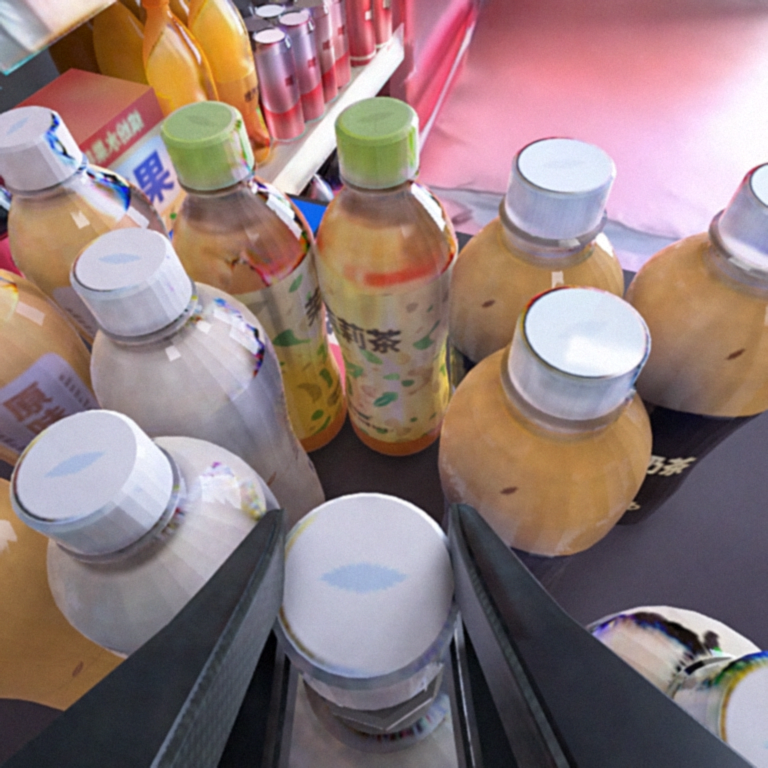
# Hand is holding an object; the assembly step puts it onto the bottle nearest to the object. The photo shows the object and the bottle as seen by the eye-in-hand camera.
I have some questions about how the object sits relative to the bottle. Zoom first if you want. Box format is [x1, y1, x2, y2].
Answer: [150, 408, 510, 768]
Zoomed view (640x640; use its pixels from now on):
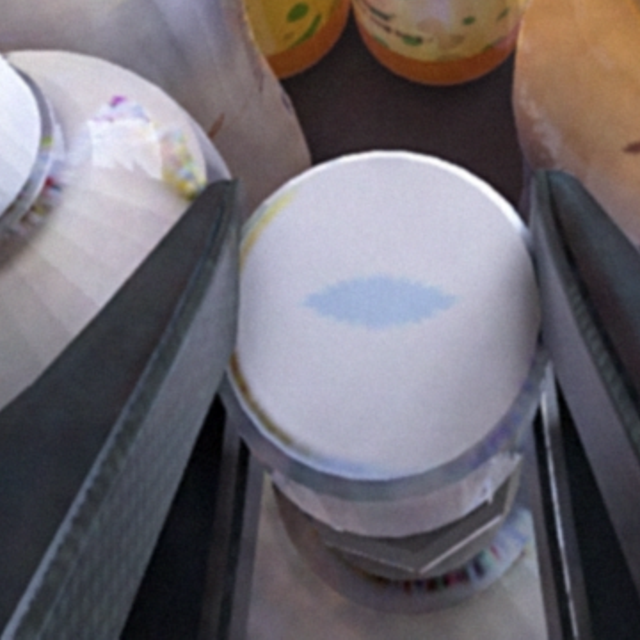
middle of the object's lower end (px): x=391, y=363
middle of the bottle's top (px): x=403, y=425
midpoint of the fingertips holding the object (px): x=385, y=229
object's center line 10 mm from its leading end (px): x=385, y=332
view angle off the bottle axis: 8 degrees
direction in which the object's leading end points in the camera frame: [0.04, 0.63, 0.78]
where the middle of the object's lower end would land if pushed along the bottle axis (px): x=393, y=374

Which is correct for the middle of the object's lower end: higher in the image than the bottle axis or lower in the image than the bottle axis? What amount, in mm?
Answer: higher, 5.0 mm

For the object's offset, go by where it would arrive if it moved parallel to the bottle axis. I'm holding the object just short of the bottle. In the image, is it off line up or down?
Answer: up

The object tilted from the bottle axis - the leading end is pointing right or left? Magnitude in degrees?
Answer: right, 1 degree

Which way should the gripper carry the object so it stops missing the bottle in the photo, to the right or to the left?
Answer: It should carry it to the right.

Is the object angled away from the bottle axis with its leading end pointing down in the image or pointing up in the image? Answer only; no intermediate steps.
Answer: down
